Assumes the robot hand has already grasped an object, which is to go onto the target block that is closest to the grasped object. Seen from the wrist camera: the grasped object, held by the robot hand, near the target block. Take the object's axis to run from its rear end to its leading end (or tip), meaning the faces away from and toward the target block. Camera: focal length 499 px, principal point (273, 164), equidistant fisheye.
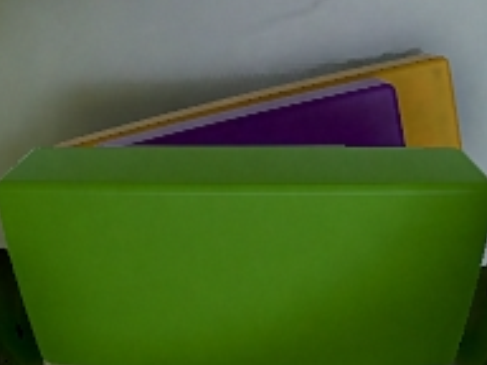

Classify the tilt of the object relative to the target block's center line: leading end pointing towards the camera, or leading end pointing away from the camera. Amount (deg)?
towards, 8 degrees
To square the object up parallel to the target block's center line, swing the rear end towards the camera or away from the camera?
towards
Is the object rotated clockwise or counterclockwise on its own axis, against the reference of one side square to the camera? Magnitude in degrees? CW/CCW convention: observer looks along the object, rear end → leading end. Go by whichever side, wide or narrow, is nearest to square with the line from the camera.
counterclockwise, 4 degrees
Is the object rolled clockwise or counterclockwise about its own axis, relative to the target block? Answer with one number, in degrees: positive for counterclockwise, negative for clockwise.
-13
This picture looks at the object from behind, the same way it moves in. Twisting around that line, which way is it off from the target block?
Clockwise.
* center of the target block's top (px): (248, 199)
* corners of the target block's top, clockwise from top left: (70, 158), (397, 80), (421, 235), (121, 299)
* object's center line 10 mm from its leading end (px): (242, 283)
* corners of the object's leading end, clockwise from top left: (31, 144), (464, 145), (431, 315), (68, 312)
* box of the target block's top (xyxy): [70, 80, 421, 299]
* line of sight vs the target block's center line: 19 degrees
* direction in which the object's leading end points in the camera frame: [-0.01, -0.39, 0.92]
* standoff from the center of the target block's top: 19.5 mm
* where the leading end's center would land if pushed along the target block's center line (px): (249, 196)
